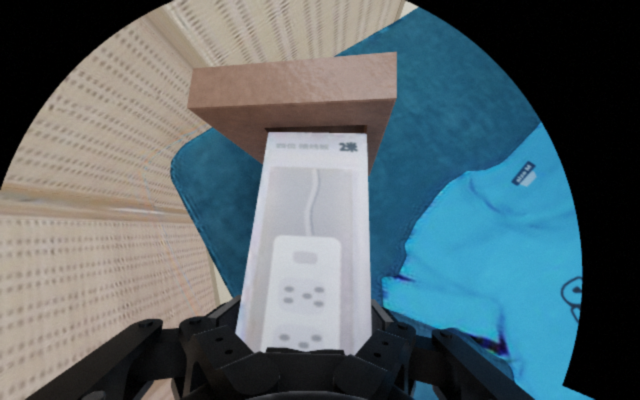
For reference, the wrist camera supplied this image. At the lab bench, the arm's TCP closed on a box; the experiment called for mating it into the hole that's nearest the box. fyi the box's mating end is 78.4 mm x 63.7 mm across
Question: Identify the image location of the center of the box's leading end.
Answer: (318, 153)

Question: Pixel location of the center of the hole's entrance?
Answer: (320, 144)

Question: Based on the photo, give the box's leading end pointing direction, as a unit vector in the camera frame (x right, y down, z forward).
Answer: [0.06, -0.95, 0.32]

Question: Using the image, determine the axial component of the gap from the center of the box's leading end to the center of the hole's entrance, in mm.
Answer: 9.5

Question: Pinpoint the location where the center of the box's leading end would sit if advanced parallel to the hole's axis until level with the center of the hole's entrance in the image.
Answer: (319, 144)

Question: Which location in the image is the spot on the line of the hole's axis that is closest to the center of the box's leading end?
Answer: (319, 154)

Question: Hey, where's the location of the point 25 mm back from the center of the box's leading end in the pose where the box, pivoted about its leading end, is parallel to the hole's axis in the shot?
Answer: (317, 179)

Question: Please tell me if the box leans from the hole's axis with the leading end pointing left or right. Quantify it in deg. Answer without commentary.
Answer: 1 degree right

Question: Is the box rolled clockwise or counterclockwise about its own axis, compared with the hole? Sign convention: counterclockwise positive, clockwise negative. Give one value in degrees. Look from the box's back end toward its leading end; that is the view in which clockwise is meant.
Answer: -5

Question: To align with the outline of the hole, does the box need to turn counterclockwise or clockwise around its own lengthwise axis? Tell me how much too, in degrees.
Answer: 5 degrees counterclockwise

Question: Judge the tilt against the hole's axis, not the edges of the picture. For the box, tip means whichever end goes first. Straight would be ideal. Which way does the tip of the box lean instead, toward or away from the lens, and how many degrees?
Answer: Away from the lens, 11°

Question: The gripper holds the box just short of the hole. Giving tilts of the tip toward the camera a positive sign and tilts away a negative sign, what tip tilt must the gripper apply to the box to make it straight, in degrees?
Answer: +11°

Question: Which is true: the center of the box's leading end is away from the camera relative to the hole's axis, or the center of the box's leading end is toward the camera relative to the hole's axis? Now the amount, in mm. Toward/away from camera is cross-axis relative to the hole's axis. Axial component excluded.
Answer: Hard to tell from this view: somewhere between 3.0 mm toward and 7.0 mm away. I'd look again from closer, or from another side.

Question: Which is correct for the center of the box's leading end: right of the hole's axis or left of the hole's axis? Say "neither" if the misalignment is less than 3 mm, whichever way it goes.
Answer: neither

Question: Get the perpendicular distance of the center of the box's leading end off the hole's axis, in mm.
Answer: 1.2
